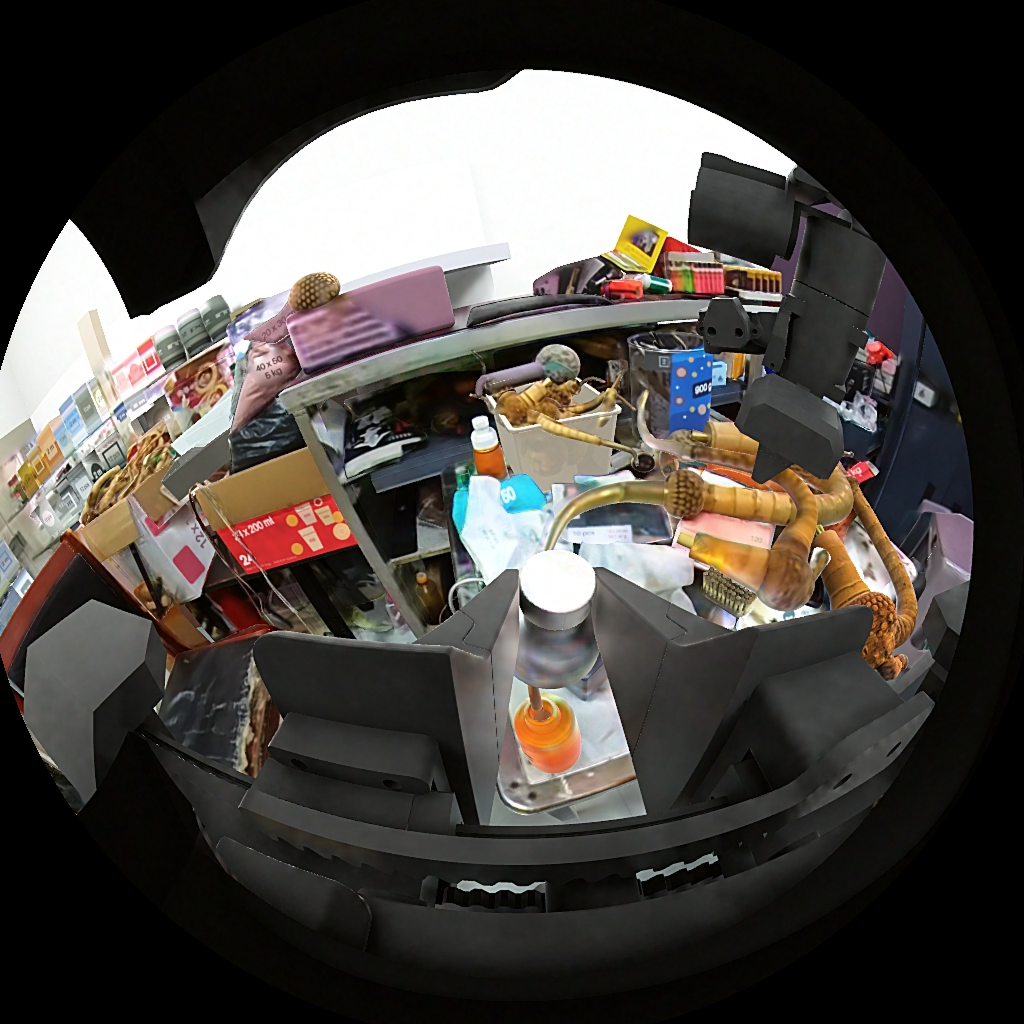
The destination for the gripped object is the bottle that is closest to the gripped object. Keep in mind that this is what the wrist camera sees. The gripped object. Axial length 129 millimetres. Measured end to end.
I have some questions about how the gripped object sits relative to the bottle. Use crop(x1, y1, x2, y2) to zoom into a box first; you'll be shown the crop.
crop(490, 660, 590, 760)
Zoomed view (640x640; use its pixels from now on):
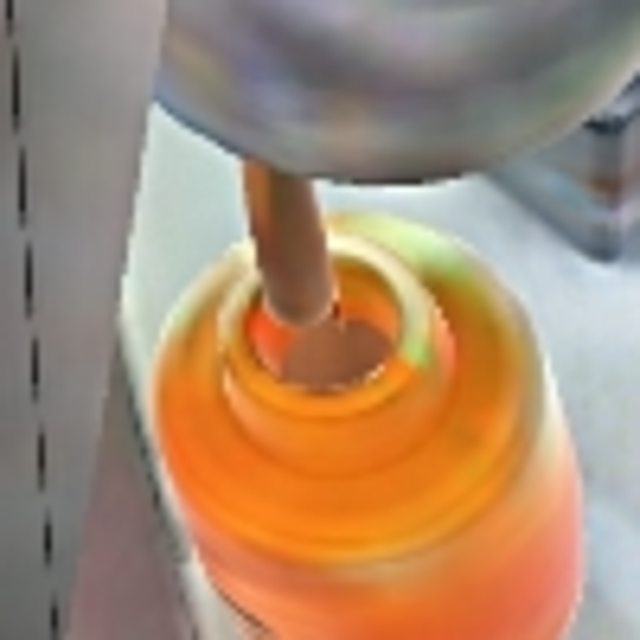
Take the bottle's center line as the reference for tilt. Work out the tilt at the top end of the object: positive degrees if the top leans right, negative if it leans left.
+7°
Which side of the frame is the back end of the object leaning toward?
Right
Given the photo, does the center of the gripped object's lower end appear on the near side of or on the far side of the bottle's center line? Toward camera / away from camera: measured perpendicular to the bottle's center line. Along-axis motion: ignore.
near side
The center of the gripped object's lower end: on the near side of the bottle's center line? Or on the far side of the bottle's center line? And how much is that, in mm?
3 mm to the near side
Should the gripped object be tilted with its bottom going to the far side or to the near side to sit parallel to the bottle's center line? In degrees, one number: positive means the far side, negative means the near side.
-8
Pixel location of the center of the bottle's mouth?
[324, 320]
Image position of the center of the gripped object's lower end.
[299, 296]
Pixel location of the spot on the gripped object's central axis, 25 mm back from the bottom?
[311, 212]
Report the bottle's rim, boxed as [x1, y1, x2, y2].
[249, 254, 400, 389]
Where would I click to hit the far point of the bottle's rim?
[302, 257]
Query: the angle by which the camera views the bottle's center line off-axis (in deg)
22
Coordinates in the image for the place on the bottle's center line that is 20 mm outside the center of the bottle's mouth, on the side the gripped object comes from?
[299, 245]
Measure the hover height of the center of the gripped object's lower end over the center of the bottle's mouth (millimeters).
14
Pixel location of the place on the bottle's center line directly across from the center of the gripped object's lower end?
[306, 267]
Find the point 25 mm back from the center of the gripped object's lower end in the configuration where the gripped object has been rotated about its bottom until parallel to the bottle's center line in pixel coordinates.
[262, 189]
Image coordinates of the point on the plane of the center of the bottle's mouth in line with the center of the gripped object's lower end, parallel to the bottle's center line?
[317, 348]
